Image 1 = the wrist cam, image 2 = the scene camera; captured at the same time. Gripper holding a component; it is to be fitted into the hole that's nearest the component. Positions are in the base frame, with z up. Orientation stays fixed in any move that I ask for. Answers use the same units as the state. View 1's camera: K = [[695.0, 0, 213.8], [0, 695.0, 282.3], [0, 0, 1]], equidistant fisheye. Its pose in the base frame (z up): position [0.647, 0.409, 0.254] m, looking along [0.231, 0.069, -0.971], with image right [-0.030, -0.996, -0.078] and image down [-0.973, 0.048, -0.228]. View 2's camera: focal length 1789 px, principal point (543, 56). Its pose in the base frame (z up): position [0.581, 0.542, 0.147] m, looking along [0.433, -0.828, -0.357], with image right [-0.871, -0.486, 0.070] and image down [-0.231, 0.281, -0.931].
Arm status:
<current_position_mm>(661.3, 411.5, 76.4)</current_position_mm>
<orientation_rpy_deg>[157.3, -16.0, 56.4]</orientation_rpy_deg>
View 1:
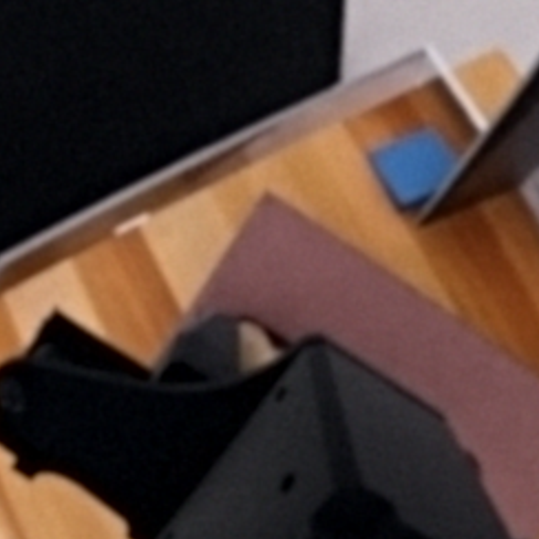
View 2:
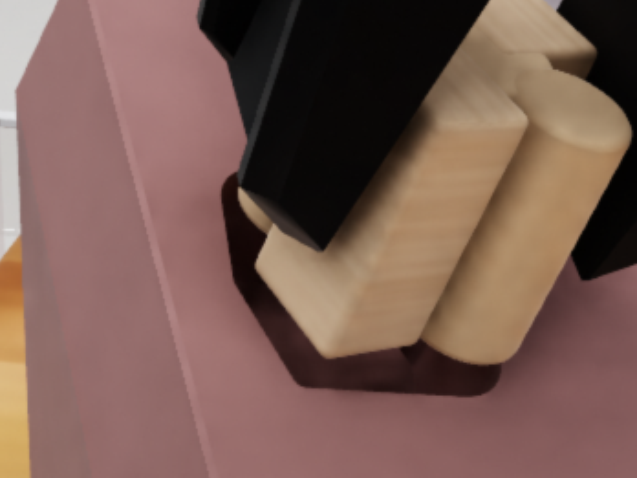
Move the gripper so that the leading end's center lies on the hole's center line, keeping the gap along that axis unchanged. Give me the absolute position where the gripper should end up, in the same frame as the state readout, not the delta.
(661.8, 411.7, 76.7)
